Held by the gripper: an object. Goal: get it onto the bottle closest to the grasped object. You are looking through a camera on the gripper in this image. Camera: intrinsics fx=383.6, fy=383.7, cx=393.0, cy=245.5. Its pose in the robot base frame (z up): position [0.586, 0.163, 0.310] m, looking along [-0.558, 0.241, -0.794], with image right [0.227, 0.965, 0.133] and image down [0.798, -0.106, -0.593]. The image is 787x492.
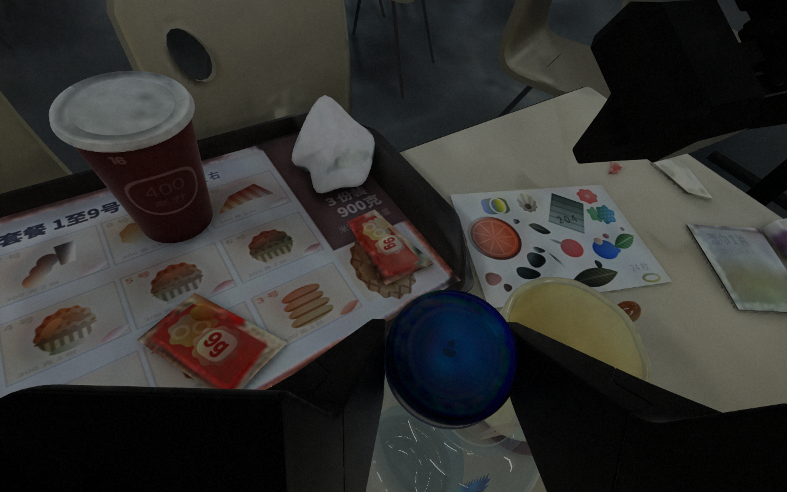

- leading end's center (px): [444, 362]
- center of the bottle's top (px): [493, 383]
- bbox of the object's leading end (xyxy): [385, 305, 504, 429]
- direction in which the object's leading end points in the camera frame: [-0.01, 0.46, 0.89]
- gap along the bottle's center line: 0.0142 m
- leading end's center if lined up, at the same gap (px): [511, 366]
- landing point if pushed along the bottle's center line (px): [433, 379]
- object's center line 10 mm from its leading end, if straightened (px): [454, 348]
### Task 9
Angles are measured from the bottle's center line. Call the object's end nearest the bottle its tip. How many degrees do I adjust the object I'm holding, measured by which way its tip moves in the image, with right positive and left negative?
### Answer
-7°
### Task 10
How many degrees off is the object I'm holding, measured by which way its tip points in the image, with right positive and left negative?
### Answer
7°
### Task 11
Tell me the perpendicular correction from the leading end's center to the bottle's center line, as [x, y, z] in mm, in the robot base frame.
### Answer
[4.5, 18.2, 0.0]
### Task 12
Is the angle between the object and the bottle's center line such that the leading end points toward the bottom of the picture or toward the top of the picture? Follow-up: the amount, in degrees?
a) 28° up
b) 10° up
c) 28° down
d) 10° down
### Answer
b
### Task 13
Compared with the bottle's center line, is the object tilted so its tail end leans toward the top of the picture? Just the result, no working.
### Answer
no
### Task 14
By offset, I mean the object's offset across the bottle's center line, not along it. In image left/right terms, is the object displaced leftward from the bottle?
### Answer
Yes
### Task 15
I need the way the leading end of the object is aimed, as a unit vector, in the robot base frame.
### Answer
[-0.13, 0.16, -0.98]
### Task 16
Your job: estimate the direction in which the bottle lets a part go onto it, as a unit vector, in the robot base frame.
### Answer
[0.00, 0.00, -1.00]
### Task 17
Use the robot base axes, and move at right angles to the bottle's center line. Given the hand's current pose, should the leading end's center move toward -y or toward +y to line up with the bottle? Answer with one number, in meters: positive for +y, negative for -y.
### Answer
0.0182
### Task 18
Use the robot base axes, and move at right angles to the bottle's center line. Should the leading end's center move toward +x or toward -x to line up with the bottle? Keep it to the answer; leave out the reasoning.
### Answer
+x
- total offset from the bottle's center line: 0.0188 m
